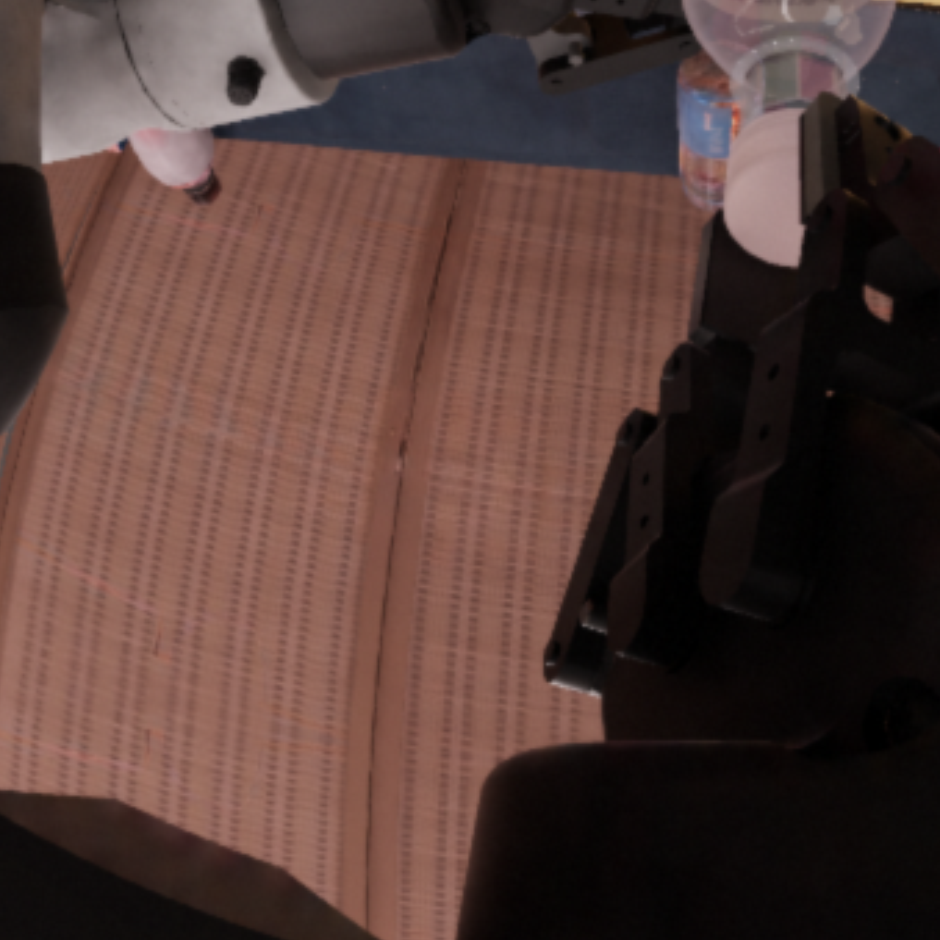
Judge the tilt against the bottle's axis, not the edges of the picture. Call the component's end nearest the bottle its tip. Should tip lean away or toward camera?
toward

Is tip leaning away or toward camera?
away

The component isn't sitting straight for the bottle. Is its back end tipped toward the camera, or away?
Toward
